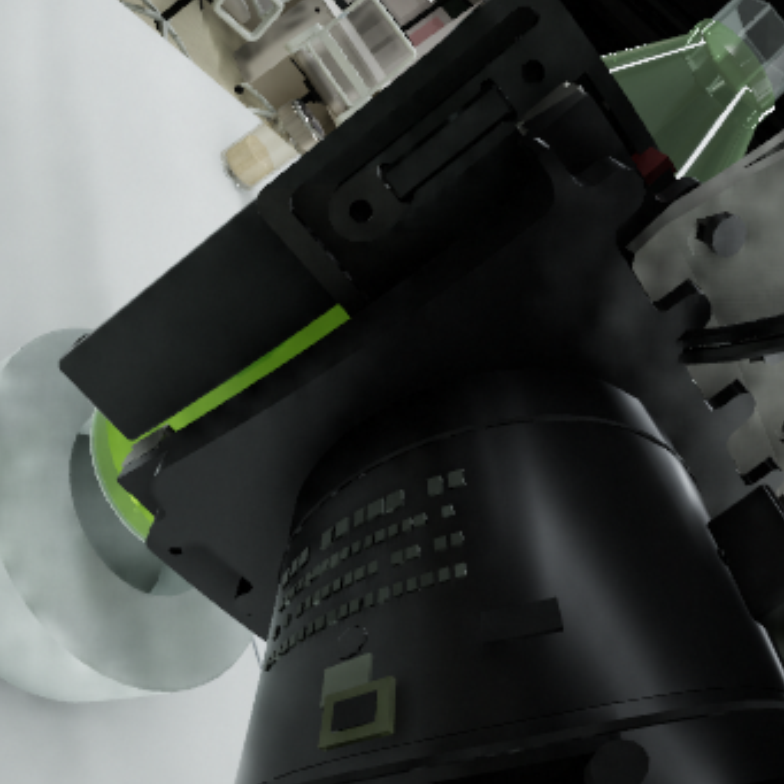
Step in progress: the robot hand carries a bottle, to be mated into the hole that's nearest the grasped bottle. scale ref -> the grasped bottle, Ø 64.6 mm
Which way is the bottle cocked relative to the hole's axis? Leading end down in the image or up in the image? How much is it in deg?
Down, 3°
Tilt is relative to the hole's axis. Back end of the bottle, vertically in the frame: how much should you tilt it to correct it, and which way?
3°, down
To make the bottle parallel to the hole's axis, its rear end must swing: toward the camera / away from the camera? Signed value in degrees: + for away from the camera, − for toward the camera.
2
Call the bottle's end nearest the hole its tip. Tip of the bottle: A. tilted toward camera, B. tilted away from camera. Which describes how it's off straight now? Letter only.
B
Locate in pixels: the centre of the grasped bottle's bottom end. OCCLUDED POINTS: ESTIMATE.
[163, 470]
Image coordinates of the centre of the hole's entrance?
[148, 499]
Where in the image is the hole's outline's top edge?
[107, 409]
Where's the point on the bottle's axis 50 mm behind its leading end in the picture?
[287, 400]
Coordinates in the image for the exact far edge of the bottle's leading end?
[213, 449]
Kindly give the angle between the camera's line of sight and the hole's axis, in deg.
51°
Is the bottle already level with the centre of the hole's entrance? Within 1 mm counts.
No
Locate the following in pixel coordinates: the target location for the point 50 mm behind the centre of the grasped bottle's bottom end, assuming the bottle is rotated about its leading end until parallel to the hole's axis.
[295, 408]
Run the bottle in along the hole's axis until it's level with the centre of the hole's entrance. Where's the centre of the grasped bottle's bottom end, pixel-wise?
[138, 481]
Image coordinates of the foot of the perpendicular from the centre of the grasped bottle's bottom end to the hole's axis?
[174, 489]
